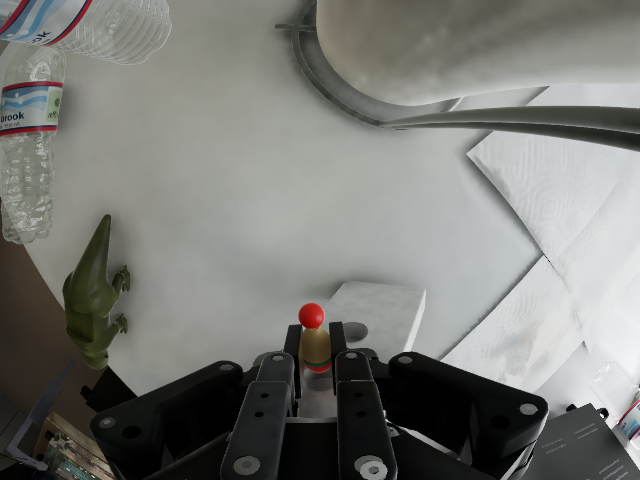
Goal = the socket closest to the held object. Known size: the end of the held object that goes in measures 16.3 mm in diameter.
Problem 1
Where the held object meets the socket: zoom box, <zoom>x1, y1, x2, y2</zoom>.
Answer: <zoom>230, 290, 400, 460</zoom>
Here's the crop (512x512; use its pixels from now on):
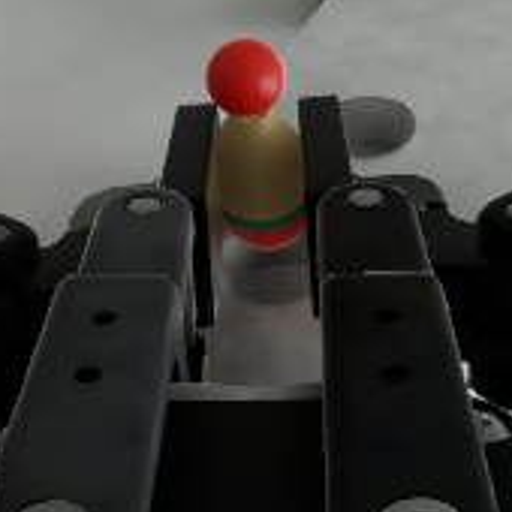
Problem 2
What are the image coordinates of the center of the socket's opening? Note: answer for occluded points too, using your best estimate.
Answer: x=275, y=260
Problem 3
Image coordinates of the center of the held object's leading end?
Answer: x=269, y=223
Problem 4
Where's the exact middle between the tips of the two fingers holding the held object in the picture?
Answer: x=262, y=148
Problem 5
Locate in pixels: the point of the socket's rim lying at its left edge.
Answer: x=215, y=269
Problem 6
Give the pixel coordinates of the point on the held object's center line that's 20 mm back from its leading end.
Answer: x=256, y=146
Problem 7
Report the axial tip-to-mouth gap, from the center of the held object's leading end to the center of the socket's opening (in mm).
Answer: 5.7
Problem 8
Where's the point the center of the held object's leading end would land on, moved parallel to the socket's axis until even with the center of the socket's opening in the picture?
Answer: x=273, y=247
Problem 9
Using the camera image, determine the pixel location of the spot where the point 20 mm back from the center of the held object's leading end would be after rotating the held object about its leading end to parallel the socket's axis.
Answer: x=254, y=133
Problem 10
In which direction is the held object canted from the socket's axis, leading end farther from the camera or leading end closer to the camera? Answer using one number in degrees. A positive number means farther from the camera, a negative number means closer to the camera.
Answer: +9
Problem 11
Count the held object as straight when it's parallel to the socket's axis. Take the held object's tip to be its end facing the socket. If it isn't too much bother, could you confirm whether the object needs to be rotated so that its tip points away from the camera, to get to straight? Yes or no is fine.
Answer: No
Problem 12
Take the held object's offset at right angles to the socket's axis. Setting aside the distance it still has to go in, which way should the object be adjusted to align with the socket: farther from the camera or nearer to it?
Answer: Nearer
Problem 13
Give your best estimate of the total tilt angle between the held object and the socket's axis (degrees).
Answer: 9
